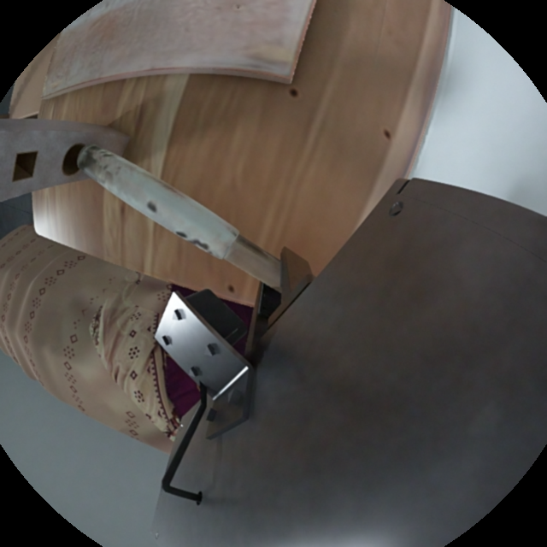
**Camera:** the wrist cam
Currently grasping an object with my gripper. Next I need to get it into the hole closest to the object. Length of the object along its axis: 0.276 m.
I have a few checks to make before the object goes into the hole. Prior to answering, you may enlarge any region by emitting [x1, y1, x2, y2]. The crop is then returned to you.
[30, 70, 180, 220]
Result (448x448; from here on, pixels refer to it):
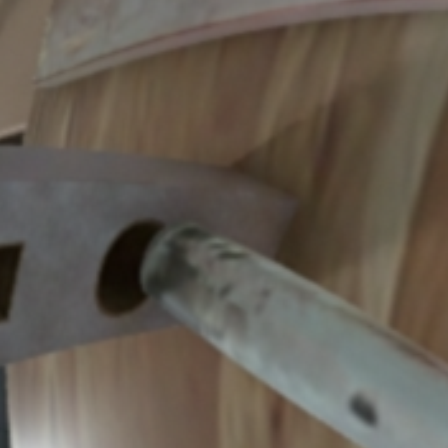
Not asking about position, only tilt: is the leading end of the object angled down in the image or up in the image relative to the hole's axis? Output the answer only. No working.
up
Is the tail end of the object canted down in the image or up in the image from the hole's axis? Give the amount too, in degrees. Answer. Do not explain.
down, 2 degrees
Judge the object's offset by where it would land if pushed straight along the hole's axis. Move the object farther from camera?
No
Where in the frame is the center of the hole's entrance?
[132, 268]
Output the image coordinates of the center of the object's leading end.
[166, 255]
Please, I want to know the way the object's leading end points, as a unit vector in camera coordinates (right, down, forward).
[-0.82, -0.51, -0.24]
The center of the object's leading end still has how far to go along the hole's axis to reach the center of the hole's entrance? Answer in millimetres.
5 mm
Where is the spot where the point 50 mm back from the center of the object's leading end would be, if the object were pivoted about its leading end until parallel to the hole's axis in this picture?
[282, 320]
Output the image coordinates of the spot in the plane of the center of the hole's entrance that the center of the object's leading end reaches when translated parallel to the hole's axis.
[156, 250]
